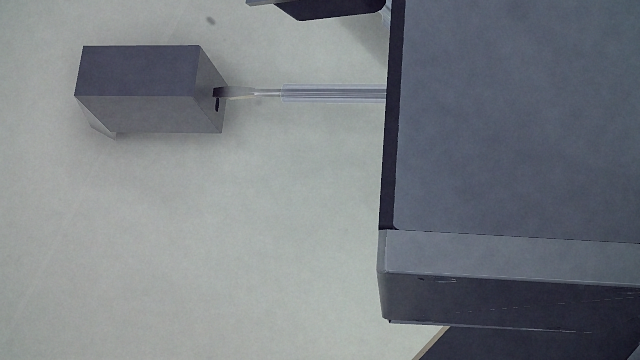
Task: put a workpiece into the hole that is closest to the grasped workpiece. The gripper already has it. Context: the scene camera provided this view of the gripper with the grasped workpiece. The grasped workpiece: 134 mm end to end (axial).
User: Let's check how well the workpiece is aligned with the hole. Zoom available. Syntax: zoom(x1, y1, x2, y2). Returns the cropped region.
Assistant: zoom(180, 30, 300, 150)
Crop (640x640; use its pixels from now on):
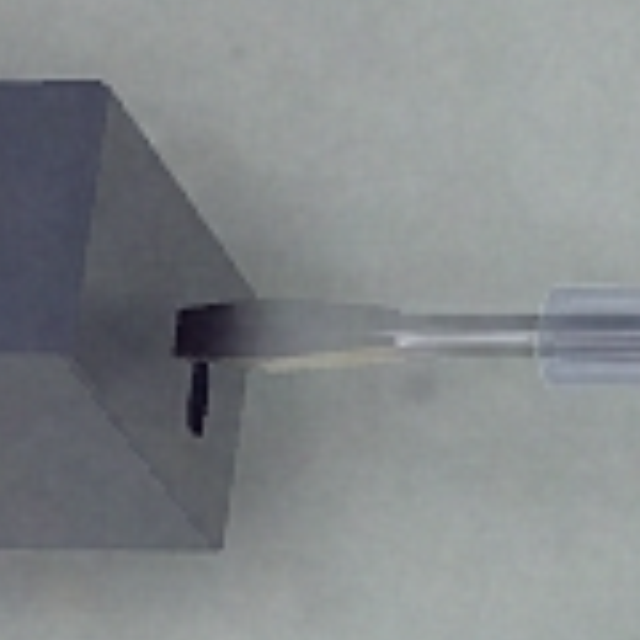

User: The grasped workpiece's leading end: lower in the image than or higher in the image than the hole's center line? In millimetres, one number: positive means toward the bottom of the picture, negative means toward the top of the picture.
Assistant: -3.8

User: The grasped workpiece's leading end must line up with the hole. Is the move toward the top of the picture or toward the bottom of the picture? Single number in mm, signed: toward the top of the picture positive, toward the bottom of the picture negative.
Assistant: -3.8

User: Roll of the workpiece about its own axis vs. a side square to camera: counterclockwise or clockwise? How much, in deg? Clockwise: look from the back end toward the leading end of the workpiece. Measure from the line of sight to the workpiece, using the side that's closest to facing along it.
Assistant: Can't tell exactly from this view: probably between 41 degrees clockwise and 5 degrees clockwise. A closer look or another angle would help.

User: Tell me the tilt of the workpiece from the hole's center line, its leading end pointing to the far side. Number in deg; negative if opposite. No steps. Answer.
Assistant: -2

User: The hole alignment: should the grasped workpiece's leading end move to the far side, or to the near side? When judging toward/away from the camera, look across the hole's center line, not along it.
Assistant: Far side

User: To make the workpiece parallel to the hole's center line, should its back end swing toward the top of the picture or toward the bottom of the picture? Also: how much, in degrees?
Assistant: 0 degrees

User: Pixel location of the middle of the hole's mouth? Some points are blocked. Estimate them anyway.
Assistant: (198,395)

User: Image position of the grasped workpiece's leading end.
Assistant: (177,333)

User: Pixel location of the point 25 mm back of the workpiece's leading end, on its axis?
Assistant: (582,336)

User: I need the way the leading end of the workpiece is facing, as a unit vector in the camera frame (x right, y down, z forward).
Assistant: [-0.98, -0.02, 0.20]

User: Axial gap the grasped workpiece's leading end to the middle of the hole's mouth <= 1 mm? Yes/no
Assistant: Yes

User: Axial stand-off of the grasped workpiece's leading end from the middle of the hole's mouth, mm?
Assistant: 0.7 mm

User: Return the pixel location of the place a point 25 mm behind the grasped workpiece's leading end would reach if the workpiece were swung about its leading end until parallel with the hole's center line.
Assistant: (579,335)

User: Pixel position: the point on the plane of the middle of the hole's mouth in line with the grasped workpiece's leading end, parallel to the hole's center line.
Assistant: (166,333)
